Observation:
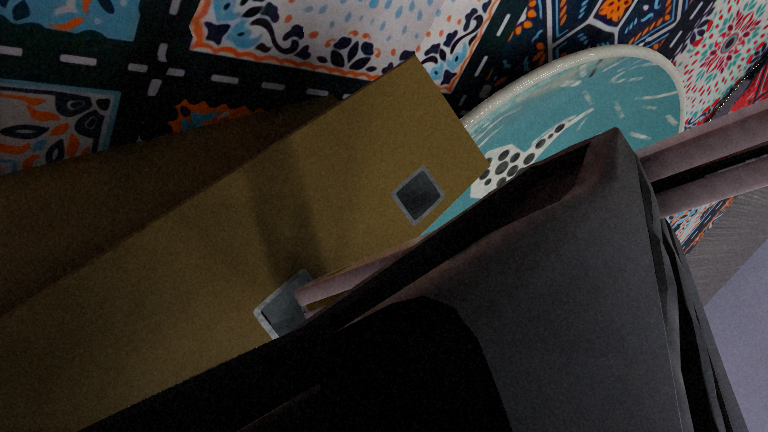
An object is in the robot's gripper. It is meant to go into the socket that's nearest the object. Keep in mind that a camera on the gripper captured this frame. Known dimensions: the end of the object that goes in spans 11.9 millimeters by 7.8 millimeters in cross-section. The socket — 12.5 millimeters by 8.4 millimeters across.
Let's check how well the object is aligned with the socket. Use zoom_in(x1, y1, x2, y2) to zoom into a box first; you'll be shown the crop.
zoom_in(230, 210, 400, 380)
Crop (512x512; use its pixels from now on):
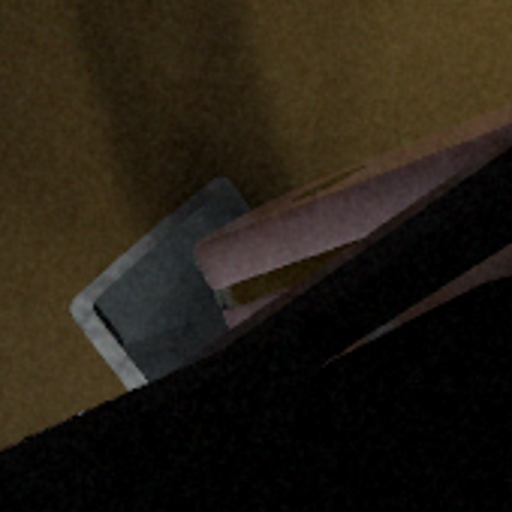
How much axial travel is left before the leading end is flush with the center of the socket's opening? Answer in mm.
1.8 mm
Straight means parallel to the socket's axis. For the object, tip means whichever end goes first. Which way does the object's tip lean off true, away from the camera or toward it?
Toward
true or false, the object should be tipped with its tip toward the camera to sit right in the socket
false
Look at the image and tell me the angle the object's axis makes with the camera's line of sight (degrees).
39°
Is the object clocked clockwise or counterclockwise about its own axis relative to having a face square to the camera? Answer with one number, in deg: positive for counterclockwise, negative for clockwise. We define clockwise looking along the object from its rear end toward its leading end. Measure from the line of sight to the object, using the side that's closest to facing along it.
9
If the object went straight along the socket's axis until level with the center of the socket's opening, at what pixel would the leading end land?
(236,280)
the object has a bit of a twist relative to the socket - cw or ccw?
cw
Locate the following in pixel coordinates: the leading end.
(249,275)
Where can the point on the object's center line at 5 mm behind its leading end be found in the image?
(295,259)
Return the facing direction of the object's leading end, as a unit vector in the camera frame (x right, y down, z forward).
[-0.68, 0.31, 0.67]
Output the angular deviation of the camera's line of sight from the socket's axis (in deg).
29°
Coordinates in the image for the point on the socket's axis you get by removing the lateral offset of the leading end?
(204,291)
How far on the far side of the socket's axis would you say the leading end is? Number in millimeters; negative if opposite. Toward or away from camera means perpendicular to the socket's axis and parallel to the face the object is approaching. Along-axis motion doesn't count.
3.6
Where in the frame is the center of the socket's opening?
(192,296)
